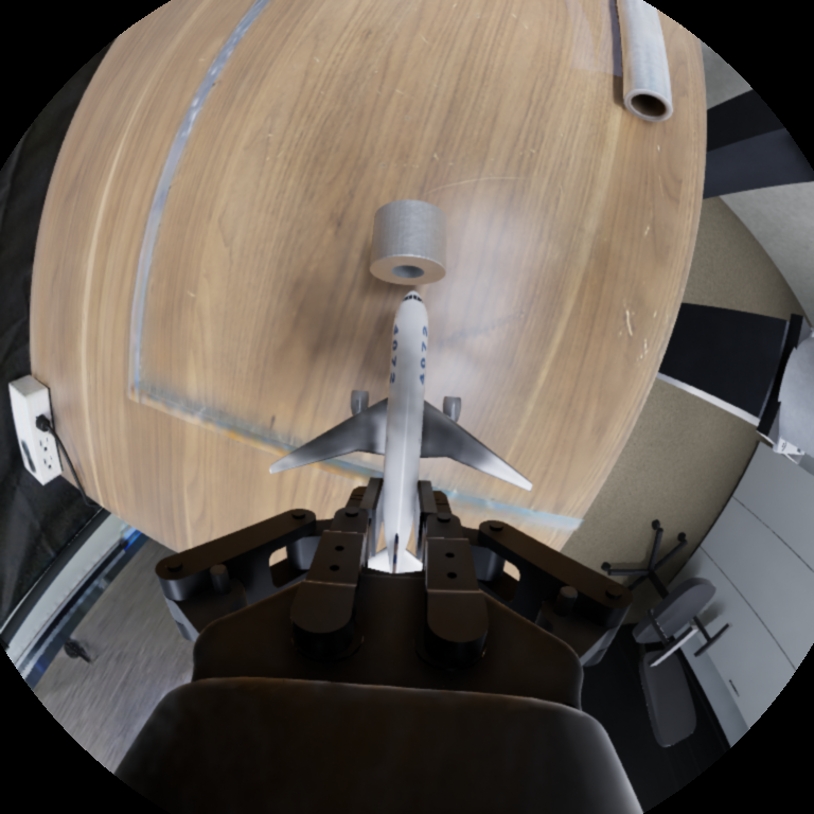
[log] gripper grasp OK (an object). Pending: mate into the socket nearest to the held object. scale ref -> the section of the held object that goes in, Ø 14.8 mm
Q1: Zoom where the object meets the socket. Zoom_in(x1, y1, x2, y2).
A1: zoom_in(330, 250, 510, 430)
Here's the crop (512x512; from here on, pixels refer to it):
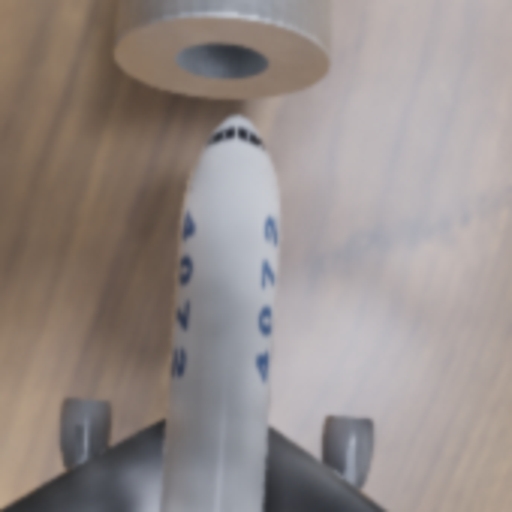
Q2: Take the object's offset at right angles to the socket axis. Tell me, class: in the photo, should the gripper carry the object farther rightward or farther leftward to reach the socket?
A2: It should carry it farther leftward.
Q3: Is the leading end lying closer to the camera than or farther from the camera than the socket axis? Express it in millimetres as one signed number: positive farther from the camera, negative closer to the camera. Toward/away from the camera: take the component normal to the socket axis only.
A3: -1
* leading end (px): [238, 115]
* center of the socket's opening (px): [221, 62]
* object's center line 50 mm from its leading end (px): [218, 410]
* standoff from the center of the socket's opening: 10 mm
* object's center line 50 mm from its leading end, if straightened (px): [221, 411]
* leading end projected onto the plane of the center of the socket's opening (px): [241, 61]
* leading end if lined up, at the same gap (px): [218, 115]
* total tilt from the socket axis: 1°
